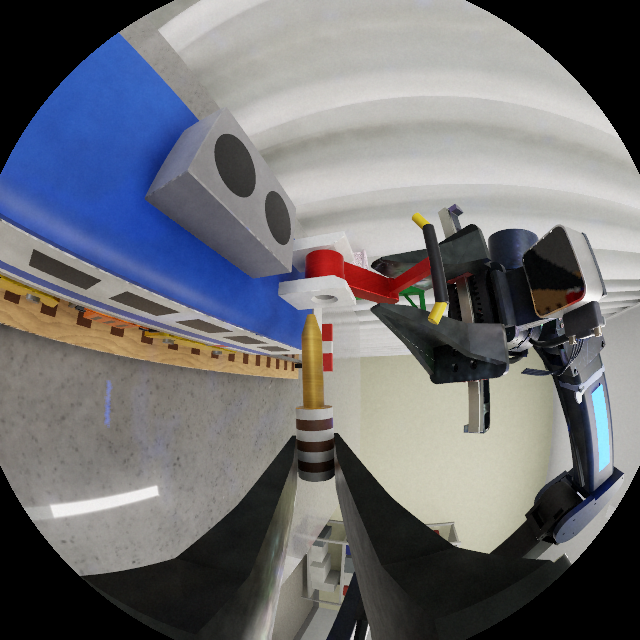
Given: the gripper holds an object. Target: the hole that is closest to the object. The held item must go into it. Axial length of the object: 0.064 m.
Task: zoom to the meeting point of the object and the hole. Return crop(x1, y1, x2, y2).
crop(250, 270, 390, 410)
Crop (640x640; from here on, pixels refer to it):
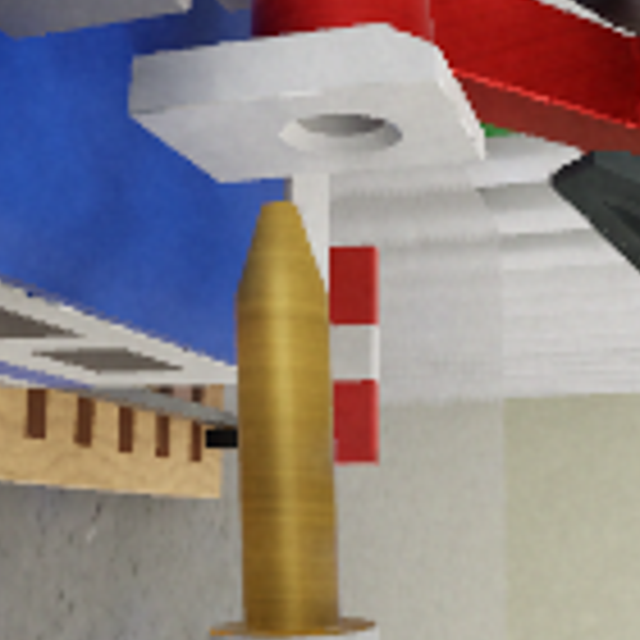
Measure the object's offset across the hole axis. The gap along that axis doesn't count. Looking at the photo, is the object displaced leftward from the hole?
Yes
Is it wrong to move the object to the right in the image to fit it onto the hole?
No
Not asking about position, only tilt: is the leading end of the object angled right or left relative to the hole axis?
left
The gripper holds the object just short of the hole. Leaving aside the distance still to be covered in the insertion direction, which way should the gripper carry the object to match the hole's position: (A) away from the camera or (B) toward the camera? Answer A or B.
A
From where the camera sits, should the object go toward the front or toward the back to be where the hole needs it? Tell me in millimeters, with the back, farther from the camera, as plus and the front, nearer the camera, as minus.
+7 mm
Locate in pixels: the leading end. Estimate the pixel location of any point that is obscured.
x=279, y=206
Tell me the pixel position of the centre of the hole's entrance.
x=342, y=133
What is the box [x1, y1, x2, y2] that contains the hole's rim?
[289, 115, 395, 150]
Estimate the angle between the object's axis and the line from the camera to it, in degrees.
75 degrees
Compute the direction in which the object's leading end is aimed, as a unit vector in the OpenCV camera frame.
[-0.04, -0.97, 0.25]
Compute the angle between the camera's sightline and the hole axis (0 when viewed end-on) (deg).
70 degrees
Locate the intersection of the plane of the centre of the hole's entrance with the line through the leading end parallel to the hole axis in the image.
x=283, y=103
